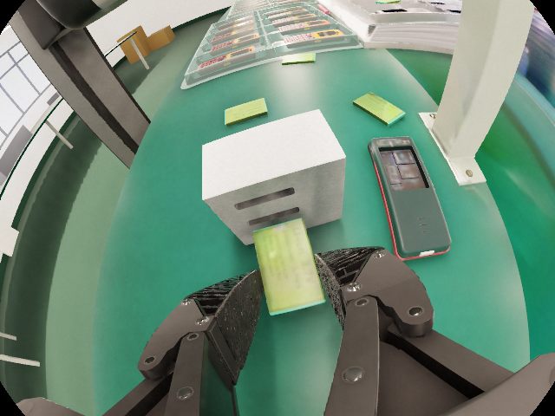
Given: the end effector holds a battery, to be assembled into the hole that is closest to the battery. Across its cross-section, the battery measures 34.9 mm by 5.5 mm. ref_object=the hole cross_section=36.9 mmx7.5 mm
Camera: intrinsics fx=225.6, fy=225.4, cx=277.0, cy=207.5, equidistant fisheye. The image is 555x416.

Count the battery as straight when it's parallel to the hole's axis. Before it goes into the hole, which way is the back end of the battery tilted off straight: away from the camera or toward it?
The back end is tilted 5° away from the camera.
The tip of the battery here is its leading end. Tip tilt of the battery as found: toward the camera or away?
As found, the tip is tilted 5° toward the camera.
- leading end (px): (277, 225)
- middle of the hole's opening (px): (273, 216)
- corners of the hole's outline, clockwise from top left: (245, 221), (298, 206), (299, 211), (249, 226)
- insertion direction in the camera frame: [-0.20, -0.83, 0.51]
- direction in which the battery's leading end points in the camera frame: [-0.22, -0.88, 0.43]
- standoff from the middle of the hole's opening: 0.0073 m
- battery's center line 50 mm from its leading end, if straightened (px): (294, 299)
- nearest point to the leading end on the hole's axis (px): (275, 226)
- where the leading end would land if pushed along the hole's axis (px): (275, 215)
